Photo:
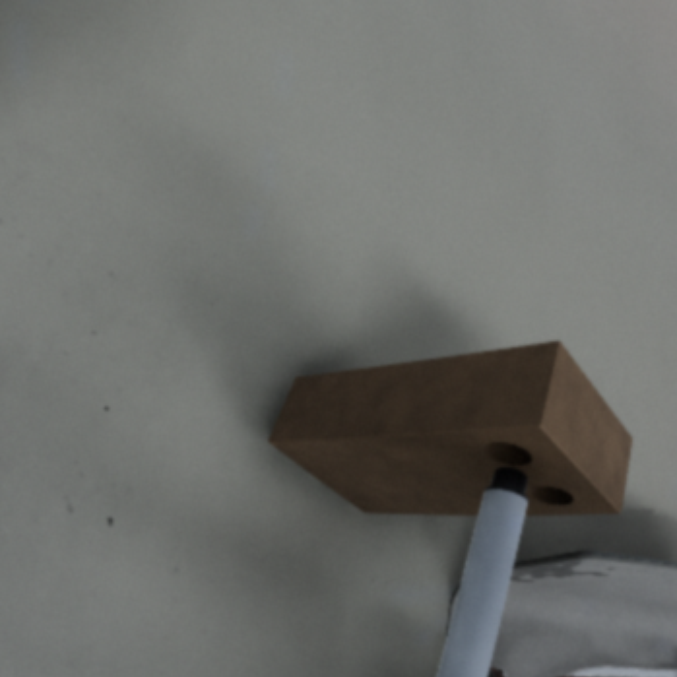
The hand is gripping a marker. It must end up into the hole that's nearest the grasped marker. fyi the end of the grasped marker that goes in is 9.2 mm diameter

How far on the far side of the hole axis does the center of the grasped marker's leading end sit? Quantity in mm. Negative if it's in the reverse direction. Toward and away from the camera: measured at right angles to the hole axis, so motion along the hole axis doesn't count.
2
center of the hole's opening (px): (508, 454)
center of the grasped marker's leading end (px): (511, 473)
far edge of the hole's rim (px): (505, 463)
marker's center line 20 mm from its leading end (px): (490, 562)
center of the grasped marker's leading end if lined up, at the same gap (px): (505, 467)
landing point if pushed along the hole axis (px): (514, 460)
